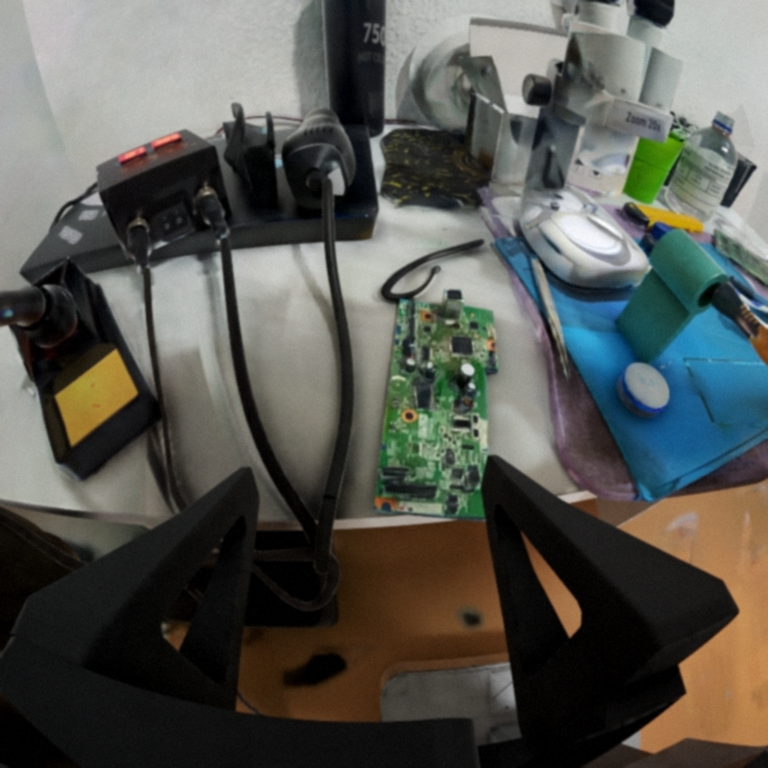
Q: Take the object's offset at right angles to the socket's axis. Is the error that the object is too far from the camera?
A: No
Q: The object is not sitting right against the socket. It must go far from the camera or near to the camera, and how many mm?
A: Far from the camera, by 5.0 mm.
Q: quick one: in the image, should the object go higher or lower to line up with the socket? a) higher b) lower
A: b
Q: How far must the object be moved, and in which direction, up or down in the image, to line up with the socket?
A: 5.5 mm down
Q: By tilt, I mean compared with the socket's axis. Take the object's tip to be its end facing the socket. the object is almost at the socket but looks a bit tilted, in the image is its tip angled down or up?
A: its tip is angled down.
